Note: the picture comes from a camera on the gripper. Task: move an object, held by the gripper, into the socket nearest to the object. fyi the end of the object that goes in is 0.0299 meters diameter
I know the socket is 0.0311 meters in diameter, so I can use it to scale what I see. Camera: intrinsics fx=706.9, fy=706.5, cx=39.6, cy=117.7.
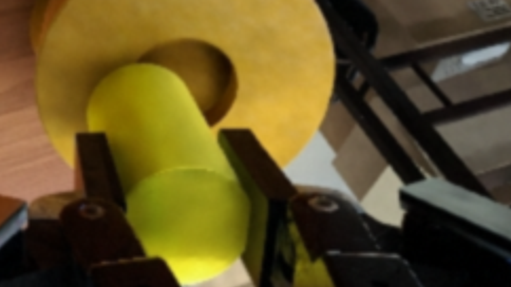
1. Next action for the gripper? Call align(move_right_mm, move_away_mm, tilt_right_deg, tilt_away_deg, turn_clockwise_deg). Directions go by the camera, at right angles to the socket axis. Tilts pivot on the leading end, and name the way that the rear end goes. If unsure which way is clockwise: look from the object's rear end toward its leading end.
align(12.7, -4.0, -6, 3, 0)
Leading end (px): (139, 111)
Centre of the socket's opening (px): (181, 89)
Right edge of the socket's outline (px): (237, 79)
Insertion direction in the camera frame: [0.07, -0.49, 0.87]
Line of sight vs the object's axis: 27 degrees
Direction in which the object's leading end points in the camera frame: [-0.02, -0.43, 0.90]
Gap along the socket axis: 2 mm
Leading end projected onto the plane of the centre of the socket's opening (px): (138, 108)
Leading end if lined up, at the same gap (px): (182, 91)
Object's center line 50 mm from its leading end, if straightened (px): (151, 219)
